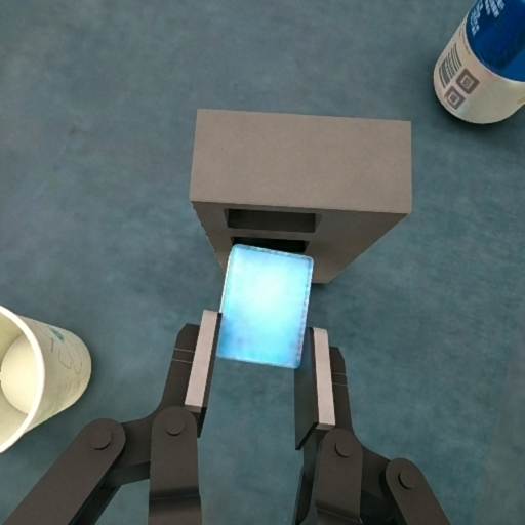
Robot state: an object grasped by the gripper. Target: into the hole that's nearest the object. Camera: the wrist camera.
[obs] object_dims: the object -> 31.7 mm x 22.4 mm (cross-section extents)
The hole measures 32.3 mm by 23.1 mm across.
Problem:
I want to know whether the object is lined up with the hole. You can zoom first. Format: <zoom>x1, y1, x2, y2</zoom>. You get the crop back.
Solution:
<zoom>160, 170, 360, 370</zoom>
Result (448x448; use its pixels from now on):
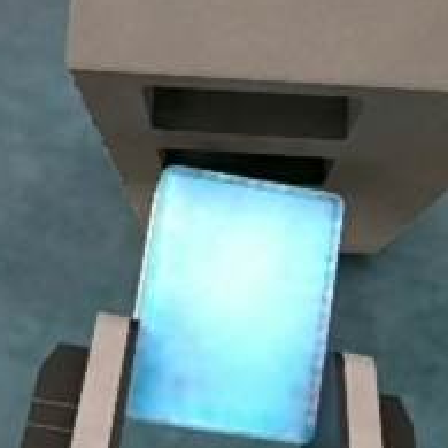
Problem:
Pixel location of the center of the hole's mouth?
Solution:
(244, 167)
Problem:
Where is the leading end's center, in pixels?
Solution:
(246, 189)
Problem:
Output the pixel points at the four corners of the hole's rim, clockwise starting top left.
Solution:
(156, 147), (336, 158), (322, 185), (163, 176)
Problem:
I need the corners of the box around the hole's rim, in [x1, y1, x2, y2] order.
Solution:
[156, 147, 336, 185]
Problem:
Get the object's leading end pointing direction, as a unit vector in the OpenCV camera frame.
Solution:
[0.15, -0.97, 0.19]
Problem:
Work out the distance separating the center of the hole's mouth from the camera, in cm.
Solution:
17.8 cm
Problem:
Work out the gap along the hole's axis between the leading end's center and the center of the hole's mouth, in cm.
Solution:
0.61 cm
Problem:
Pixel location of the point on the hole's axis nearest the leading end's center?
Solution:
(242, 198)
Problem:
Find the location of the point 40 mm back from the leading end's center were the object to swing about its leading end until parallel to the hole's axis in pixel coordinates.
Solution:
(233, 416)
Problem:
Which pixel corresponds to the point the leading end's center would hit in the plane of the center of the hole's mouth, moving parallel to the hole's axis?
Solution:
(248, 157)
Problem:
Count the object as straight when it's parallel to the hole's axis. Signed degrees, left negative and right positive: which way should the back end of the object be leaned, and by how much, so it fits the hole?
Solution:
+5.2°
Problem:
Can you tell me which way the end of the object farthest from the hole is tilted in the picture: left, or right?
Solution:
Left
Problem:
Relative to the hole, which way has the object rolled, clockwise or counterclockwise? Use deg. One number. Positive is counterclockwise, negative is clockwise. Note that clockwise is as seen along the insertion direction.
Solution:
-7.9
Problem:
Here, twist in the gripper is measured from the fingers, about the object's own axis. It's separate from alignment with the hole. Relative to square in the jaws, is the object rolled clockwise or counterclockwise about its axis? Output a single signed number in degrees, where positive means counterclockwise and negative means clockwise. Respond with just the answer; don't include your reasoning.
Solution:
-0.7
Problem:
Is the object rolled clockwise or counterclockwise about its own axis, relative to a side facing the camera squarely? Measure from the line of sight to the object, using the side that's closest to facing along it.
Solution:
clockwise
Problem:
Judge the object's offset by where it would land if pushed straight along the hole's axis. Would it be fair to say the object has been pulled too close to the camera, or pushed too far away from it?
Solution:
pulled
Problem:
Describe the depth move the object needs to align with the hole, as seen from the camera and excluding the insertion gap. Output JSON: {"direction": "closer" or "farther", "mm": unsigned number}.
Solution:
{"direction": "farther", "mm": 8.3}
